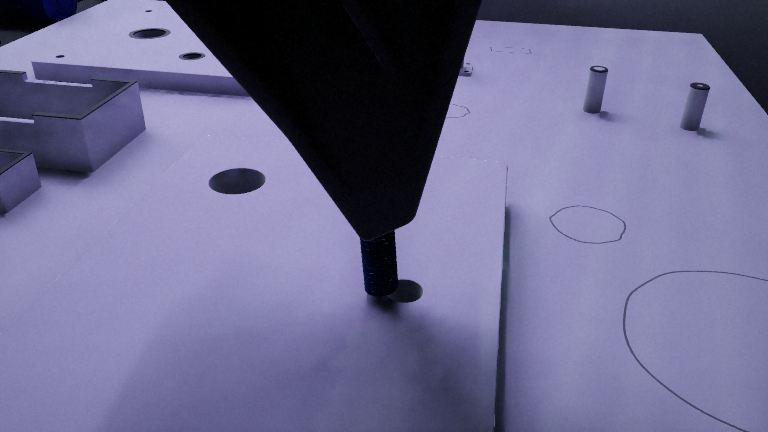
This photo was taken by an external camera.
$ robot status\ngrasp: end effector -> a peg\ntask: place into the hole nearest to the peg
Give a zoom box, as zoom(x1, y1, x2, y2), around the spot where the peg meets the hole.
zoom(310, 200, 440, 330)
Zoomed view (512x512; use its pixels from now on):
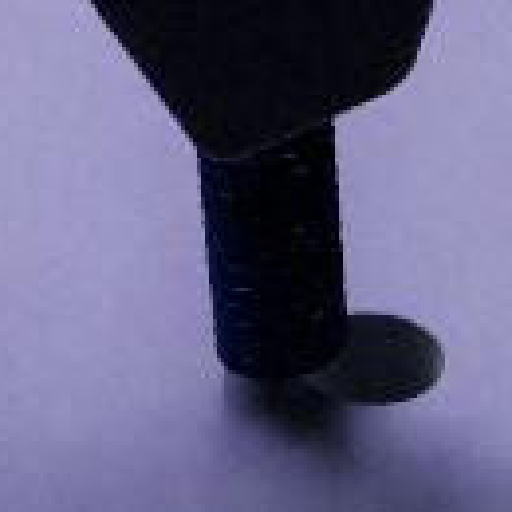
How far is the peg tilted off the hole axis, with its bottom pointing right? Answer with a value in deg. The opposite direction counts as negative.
4
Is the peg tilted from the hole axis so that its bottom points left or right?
right
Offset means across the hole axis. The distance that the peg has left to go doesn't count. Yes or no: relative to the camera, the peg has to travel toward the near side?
No
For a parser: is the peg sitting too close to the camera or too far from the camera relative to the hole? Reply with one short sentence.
It is too close to the camera.
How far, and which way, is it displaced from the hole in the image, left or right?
5.4 mm left
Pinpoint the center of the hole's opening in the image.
(370, 356)
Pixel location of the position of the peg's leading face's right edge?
(349, 340)
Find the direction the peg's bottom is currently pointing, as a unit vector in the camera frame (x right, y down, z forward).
[0.06, 0.85, 0.52]
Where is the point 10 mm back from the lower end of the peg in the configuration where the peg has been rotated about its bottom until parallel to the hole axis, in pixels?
(283, 201)
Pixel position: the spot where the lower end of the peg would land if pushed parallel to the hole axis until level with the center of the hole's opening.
(280, 376)
